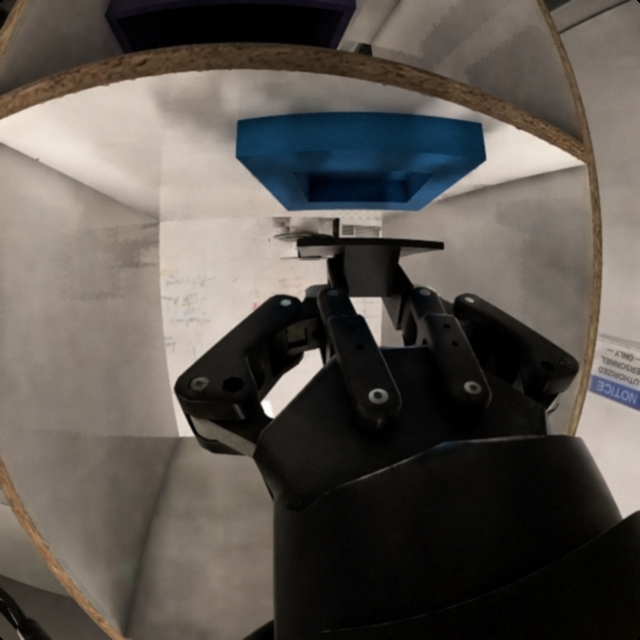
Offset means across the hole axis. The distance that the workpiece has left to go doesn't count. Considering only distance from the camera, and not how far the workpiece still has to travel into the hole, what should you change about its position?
Move it farther from the camera
